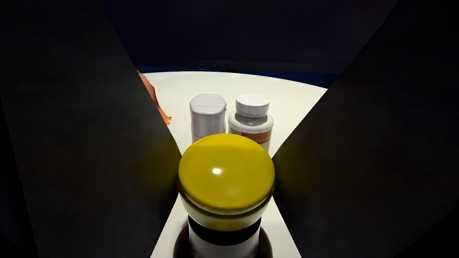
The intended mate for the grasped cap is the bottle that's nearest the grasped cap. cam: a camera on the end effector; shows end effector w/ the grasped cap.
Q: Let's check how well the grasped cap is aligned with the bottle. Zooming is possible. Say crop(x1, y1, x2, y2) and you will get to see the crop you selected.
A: crop(140, 78, 320, 258)
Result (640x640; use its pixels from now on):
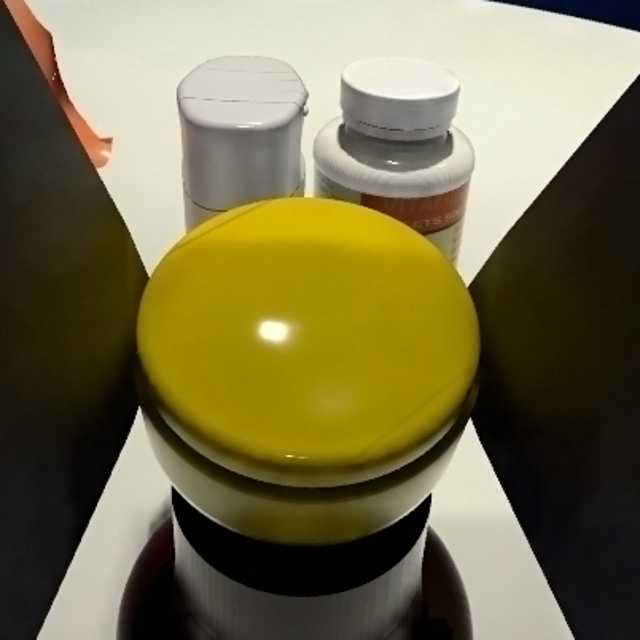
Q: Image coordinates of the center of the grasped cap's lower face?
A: (303, 387)
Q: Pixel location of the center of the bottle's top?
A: (302, 475)
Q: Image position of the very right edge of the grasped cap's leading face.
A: (460, 396)
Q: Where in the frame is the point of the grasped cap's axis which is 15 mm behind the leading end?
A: (310, 310)
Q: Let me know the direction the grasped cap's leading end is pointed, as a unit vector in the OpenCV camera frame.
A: [-0.06, 0.75, 0.66]
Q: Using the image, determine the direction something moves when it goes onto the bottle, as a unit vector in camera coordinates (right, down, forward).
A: [-0.04, 0.88, 0.47]
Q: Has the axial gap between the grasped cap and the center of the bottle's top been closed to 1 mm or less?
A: No
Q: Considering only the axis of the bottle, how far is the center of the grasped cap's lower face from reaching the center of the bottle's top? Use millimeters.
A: 10 mm
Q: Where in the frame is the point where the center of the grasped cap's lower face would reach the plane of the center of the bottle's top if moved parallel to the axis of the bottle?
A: (301, 443)
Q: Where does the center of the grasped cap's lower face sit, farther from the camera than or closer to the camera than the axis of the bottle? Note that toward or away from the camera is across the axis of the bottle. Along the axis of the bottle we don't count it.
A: Farther
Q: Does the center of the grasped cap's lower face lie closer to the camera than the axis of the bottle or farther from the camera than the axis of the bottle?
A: Farther
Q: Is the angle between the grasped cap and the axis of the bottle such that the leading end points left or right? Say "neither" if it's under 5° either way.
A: neither
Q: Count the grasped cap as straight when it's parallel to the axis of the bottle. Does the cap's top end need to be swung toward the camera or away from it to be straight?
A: The top end needs to be swung away from the camera.
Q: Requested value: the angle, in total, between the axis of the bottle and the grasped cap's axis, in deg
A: 13°
